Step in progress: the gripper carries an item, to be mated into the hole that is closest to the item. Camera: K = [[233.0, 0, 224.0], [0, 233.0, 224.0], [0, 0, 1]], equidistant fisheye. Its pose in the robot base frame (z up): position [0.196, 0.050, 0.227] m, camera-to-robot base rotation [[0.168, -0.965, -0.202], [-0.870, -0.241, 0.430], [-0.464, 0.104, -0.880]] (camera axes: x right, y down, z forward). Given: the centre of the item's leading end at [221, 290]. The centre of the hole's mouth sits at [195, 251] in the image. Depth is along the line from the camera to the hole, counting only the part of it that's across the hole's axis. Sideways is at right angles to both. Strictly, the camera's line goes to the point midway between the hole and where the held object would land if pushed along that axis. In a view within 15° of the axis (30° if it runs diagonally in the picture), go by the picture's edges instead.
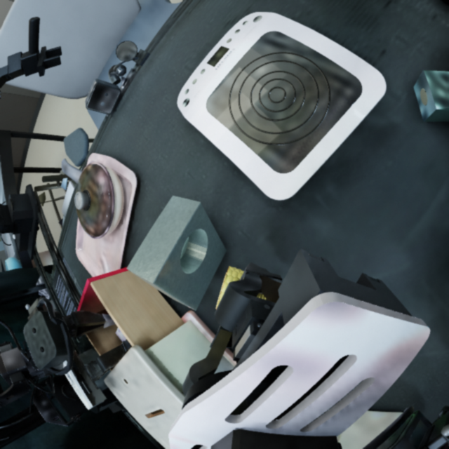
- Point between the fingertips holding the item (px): [246, 290]
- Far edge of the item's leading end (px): [221, 289]
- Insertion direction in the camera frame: [-0.87, -0.24, 0.43]
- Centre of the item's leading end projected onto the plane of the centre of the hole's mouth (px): [177, 272]

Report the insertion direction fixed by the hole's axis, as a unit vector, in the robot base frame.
[0.00, 1.00, 0.00]

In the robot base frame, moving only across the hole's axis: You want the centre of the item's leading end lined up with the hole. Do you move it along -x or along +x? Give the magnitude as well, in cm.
+x, 1.33 cm

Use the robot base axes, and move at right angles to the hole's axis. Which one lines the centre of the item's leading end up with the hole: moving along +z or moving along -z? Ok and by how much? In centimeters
-z, 2.17 cm

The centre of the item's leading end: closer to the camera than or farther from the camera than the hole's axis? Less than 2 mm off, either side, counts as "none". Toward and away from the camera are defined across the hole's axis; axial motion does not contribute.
Closer

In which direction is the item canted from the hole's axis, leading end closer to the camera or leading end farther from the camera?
Closer

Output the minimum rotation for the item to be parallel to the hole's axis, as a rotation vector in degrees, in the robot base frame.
[-20, 0, 5]
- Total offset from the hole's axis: 2.54 cm
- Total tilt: 21°
